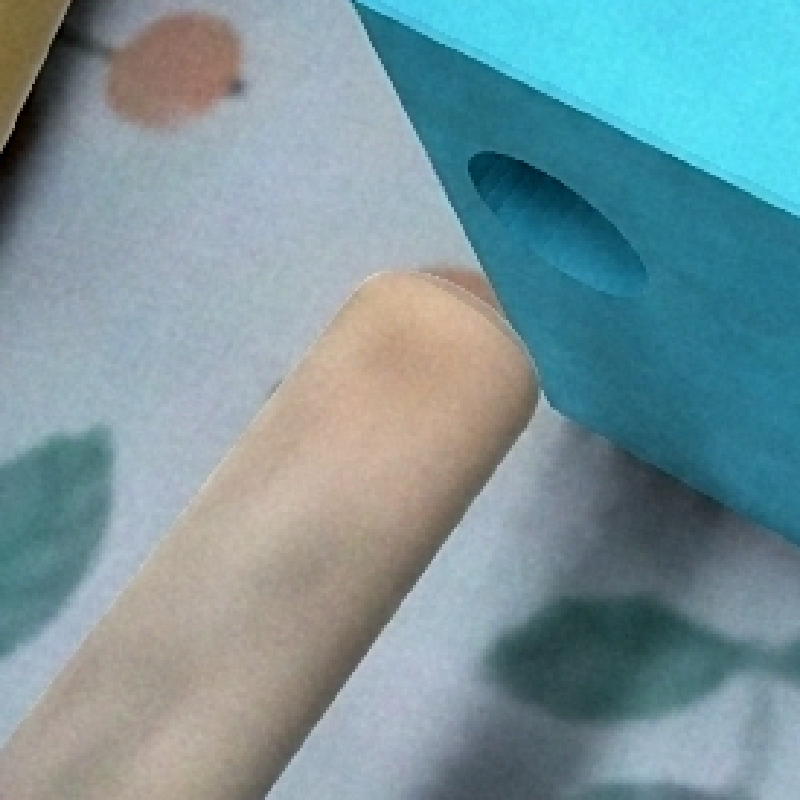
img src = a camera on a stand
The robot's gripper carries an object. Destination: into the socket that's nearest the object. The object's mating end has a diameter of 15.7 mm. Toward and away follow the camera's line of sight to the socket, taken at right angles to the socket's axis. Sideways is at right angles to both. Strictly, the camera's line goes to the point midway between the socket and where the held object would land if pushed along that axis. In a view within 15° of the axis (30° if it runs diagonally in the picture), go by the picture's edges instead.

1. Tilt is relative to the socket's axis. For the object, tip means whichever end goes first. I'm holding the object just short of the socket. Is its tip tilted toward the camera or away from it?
Away from the camera.
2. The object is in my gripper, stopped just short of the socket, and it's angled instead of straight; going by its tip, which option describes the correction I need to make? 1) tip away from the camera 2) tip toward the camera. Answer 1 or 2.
2
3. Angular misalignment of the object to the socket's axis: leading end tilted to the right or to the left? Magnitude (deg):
0.5° left
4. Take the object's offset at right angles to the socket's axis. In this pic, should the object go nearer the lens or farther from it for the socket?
Farther
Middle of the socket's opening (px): (558, 227)
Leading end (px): (476, 310)
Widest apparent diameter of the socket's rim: 219 px
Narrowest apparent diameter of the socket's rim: 72 px
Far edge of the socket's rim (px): (537, 254)
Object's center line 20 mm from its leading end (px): (316, 528)
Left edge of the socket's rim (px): (469, 159)
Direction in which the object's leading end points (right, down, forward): [0.51, -0.79, 0.33]
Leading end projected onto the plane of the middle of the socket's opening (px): (568, 188)
